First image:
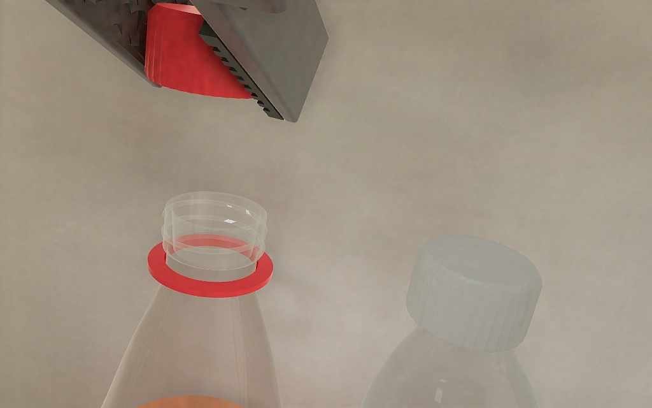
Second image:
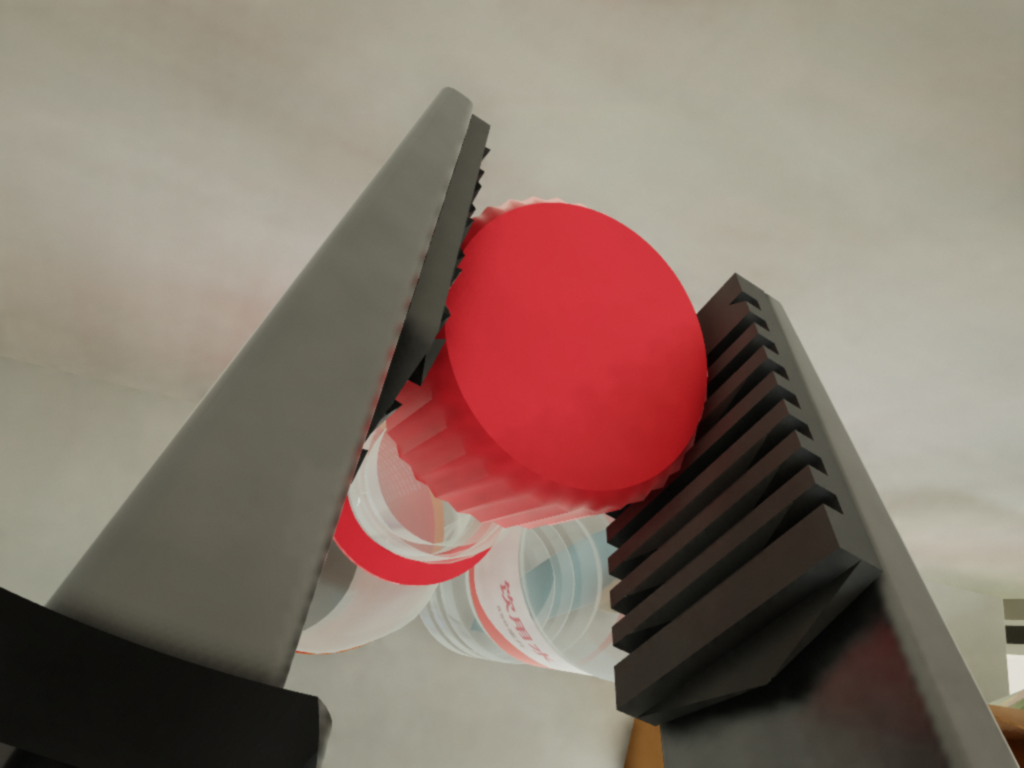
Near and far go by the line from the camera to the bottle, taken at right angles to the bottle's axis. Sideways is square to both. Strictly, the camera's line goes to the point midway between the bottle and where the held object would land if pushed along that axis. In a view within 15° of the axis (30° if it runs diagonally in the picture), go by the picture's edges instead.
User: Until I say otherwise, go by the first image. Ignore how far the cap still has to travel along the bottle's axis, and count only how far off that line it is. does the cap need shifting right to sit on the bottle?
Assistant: yes

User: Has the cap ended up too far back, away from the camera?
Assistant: Yes

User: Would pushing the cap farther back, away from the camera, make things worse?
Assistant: Yes
